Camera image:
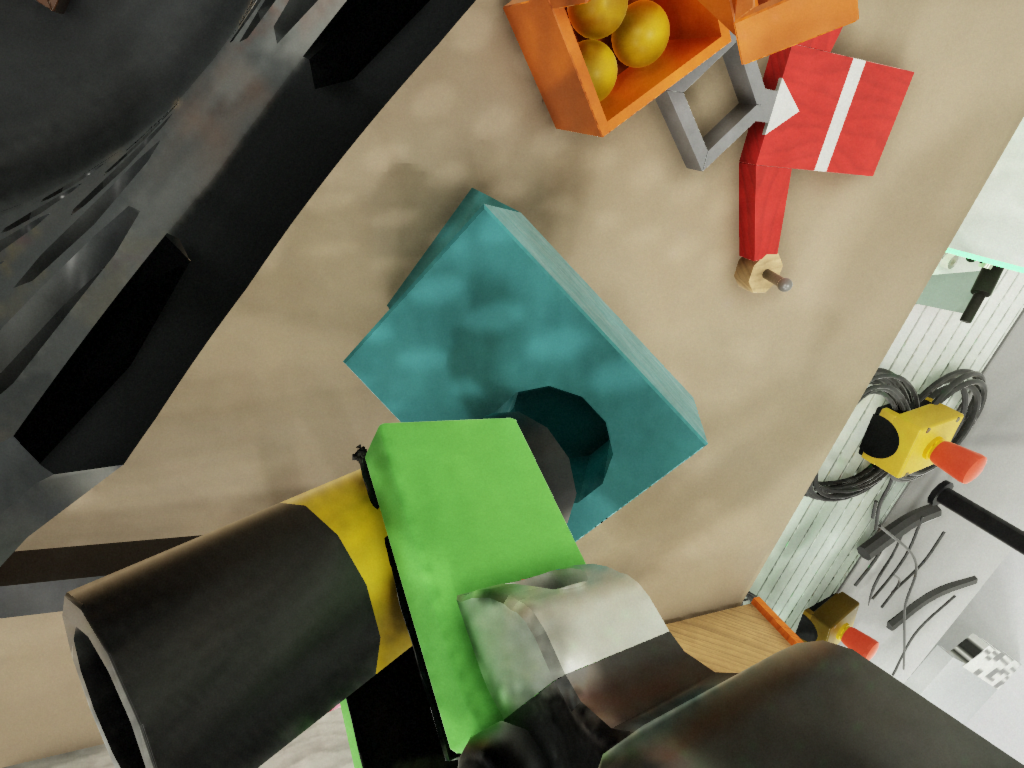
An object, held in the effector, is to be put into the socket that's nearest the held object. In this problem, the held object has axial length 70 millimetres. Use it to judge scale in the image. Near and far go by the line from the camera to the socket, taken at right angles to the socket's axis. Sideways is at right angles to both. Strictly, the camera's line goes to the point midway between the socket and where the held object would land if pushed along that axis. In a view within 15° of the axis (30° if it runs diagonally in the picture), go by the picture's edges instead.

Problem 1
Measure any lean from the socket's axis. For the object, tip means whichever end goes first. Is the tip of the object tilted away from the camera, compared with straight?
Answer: No

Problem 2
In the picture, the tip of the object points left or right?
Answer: right

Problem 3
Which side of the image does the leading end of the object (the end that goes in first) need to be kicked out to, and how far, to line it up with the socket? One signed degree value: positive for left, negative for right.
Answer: 22°

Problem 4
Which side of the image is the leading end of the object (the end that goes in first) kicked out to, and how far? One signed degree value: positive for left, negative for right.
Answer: -22°

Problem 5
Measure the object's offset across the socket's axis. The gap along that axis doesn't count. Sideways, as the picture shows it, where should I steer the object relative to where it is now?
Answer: Further right

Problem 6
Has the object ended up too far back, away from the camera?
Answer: Yes
